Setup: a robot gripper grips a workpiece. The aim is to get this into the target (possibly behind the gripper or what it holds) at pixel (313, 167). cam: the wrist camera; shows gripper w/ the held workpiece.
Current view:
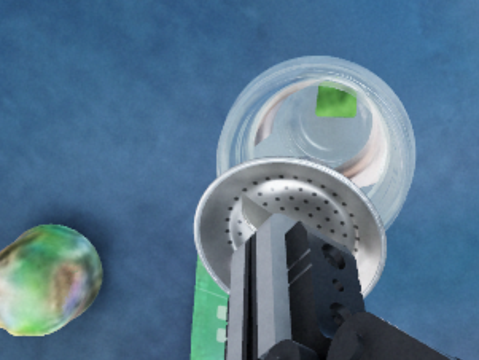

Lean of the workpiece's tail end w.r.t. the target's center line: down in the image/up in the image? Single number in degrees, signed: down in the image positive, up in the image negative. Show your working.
Leading end at (306, 189)
10 mm back along its center line: (300, 208)
If it were straight, that would be at (304, 195)
The difference has a component of 12.6 px down in the image
At about 3.79 px/mm, that's 12.6 / 3.79 = 3.3 mm
Its tail end leans asin(3.3 / 10) = 19° that way, so its leading end points up in the image
Answer: 19
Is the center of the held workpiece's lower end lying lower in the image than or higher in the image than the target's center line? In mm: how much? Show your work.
Leading end at (306, 189), target at (313, 167)
Gap along the axis ≈ 6.1 mm
Pushed straight in, it lands at (307, 185)
Its miss has a component of 18.3 px down in the image
Scale that way ≈ 3.51 px/mm
Offset = 18.3 / 3.51 = 5.2 mm
Answer: Lower, 5.2 mm
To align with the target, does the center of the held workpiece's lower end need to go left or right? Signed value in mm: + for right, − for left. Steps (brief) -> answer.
Leading end at (306, 189), target at (313, 167)
Gap along the axis ≈ 6.1 mm
Pushed straight in, it lands at (307, 185)
Its miss has a component of 5.5 px left
Scale that way ≈ 3.54 px/mm
Offset = 5.5 / 3.54 = 1.6 mm
Answer: 1.6
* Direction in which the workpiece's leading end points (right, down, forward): [0.15, -0.49, 0.86]
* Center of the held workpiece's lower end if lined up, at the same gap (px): (312, 170)
